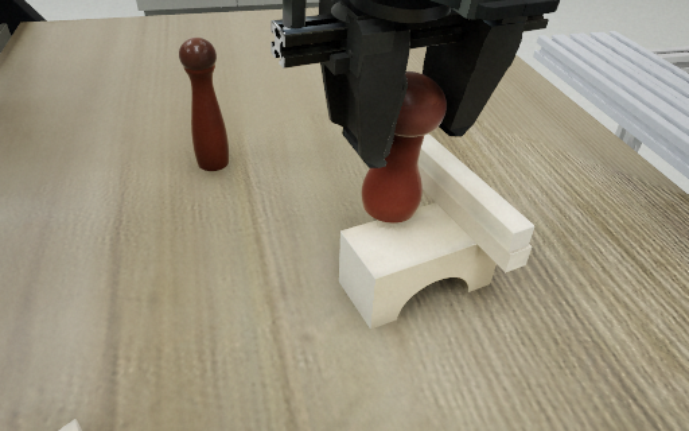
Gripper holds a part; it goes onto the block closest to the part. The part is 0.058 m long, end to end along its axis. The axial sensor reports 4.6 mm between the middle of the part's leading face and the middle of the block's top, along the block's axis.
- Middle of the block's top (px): [406, 237]
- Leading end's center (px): [389, 205]
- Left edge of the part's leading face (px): [362, 201]
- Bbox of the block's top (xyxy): [339, 202, 474, 278]
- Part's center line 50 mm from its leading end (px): [407, 98]
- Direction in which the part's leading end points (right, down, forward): [-0.07, 0.74, 0.67]
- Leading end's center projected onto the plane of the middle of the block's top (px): [388, 213]
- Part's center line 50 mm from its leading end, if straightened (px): [400, 94]
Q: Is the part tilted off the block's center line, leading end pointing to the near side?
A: No
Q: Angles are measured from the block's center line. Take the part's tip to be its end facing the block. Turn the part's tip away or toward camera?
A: toward
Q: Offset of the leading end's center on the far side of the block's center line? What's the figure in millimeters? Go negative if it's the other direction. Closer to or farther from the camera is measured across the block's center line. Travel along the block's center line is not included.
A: 13.6
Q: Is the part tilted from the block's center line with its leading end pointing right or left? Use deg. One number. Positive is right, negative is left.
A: -3.0
